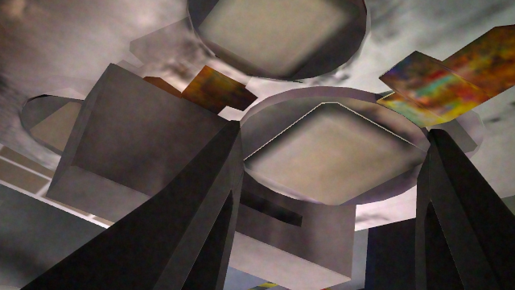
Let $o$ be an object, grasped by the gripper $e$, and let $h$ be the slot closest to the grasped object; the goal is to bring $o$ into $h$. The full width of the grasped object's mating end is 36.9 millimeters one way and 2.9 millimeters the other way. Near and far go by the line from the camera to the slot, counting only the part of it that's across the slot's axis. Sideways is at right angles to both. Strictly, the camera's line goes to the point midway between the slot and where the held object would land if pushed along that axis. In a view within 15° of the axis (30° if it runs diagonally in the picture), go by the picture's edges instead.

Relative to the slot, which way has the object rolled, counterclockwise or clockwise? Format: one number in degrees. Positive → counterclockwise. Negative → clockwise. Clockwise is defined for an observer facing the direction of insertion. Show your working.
Across its leading end, its midline runs from x=252, y=177 to x=302, y=199
Matched to the slot, that would run from x=252, y=177 to x=302, y=199
So it's rolled about 0°
Final answer: 0
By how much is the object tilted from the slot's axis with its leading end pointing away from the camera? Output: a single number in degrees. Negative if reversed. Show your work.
If it were straight, the object would be seen about 41° from end-on
It's seen about 39° from end-on
Its rear end leans 41 - 39 = 2° toward the camera, so its leading end points away from the camera
Final answer: 2
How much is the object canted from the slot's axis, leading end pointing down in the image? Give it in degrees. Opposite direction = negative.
1
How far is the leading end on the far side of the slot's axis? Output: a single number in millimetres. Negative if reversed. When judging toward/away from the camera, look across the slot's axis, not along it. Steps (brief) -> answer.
Leading end at x=277, y=188, slot at x=247, y=198
Gap along the axis ≈ 23.2 mm
Pushed straight in, it lands at x=229, y=216
Its miss has a component of 24.2 px toward the camera
Scale that way ≈ 2.92 px/mm
Offset = 24.2 / 2.92 = 8.3 mm
Final answer: -8.3
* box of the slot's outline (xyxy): [186, 166, 302, 226]
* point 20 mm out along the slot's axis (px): x=288, y=174
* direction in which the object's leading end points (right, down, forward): [-0.51, 0.39, 0.76]
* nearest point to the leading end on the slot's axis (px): x=296, y=169
